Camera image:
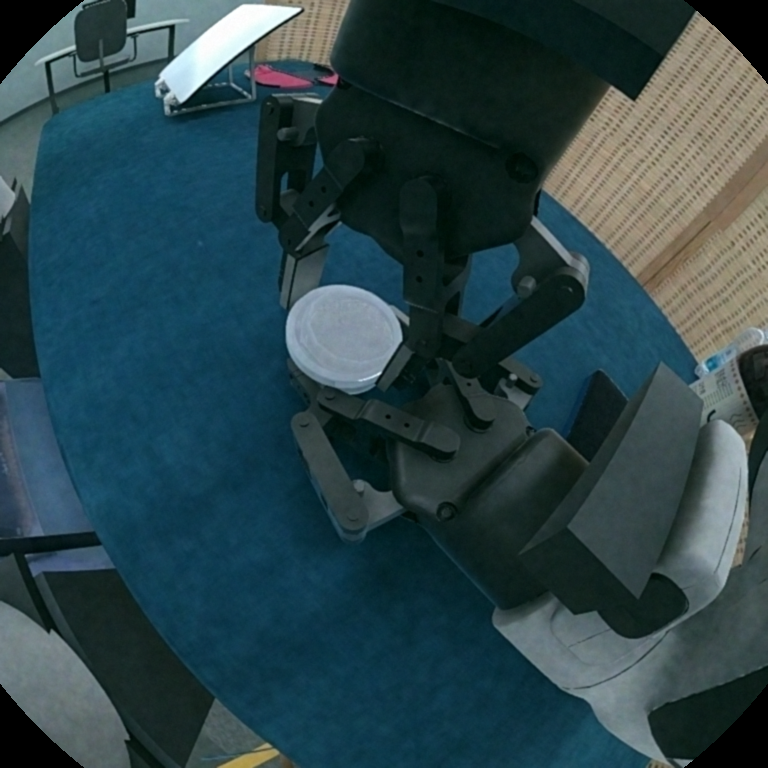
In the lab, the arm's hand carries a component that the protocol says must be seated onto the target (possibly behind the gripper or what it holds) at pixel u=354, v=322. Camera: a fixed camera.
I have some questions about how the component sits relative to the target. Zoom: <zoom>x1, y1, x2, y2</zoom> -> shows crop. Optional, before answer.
<zoom>250, 250, 440, 440</zoom>
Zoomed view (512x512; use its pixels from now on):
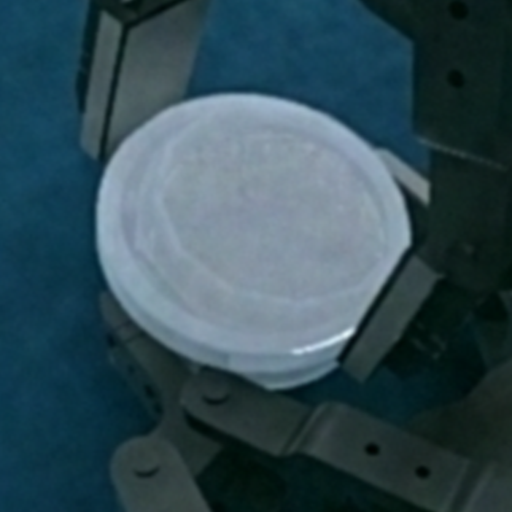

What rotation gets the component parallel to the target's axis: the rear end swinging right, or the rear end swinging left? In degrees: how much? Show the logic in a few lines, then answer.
Bottom at [251, 232]
10 mm back along its center line: [260, 203]
If it were straight, that would be at [261, 202]
The difference has a component of 0.3 px left
At about 5.37 px/mm, that's 0.3 / 5.37 = 0.1 mm
Its rear end leans asin(0.1 / 10) = 1° that way, so its bottom points right
Final answer: 1 deg right

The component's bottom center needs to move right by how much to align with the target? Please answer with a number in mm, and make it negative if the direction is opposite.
3.6

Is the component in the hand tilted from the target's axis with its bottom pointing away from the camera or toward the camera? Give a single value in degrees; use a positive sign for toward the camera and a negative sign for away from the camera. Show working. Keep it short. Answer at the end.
If it were straight, the component would be seen about 36° from end-on
It's seen about 35° from end-on
Its rear end leans 36 - 35 = 1° toward the camera, so its bottom points away from the camera
Final answer: -1

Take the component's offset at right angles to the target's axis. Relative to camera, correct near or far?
Far
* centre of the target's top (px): [282, 195]
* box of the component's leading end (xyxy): [97, 115, 398, 372]
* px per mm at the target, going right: 4.8
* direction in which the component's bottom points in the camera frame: [-0.26, 0.42, 0.87]
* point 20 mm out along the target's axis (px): [304, 133]
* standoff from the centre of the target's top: 3.8 mm
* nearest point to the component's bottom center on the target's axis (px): [286, 184]
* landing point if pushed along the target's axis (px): [248, 243]
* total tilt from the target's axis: 1 deg
